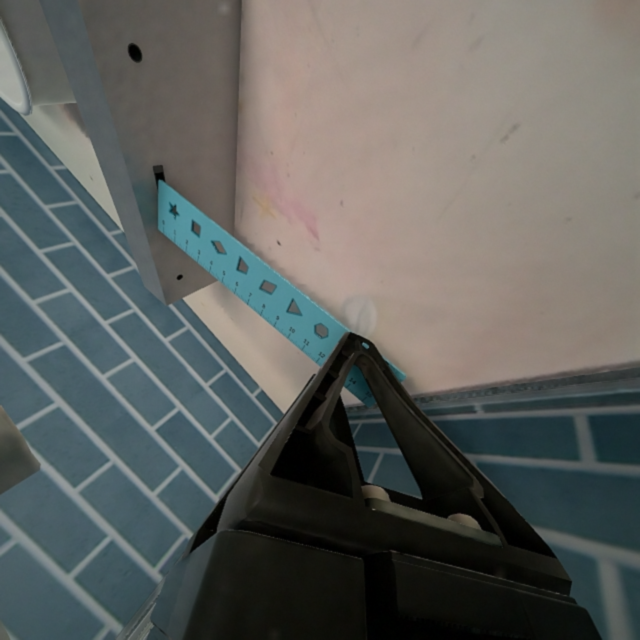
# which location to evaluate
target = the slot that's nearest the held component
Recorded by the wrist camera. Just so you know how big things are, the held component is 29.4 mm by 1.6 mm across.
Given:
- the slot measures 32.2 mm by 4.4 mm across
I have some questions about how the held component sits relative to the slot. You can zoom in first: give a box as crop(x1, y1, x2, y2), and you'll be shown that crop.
crop(120, 150, 310, 340)
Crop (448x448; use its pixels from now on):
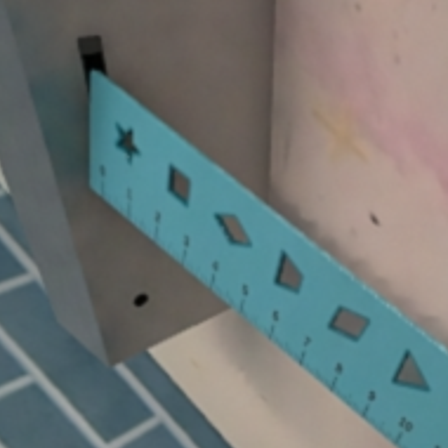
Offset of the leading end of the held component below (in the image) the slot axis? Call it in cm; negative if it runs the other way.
0.36
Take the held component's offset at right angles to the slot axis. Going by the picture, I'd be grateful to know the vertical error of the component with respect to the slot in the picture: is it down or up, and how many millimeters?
Down, 3.6 mm
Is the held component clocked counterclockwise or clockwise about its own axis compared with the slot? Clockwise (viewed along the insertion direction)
Clockwise
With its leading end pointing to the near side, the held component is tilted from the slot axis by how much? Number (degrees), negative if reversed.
1
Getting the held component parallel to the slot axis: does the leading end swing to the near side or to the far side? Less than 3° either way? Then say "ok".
ok
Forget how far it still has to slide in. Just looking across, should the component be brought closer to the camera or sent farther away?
farther away
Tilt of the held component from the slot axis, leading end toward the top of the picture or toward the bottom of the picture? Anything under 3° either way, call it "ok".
ok
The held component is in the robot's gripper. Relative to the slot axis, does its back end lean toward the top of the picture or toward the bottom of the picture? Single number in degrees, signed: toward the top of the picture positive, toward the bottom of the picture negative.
-1
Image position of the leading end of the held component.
(93, 131)
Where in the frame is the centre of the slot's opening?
(105, 122)
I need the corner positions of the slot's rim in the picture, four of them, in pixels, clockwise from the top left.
(82, 54), (101, 52), (124, 178), (109, 182)
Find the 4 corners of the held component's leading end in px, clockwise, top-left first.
(90, 68), (97, 68), (95, 186), (89, 187)
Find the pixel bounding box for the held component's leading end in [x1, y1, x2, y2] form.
[89, 68, 97, 187]
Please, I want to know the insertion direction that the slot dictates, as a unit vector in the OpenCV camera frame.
[-0.77, -0.61, 0.17]
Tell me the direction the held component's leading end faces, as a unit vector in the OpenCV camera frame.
[-0.77, -0.62, 0.15]
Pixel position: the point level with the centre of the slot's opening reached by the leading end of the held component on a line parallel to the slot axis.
(89, 128)
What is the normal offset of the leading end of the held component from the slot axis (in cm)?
0.42 cm
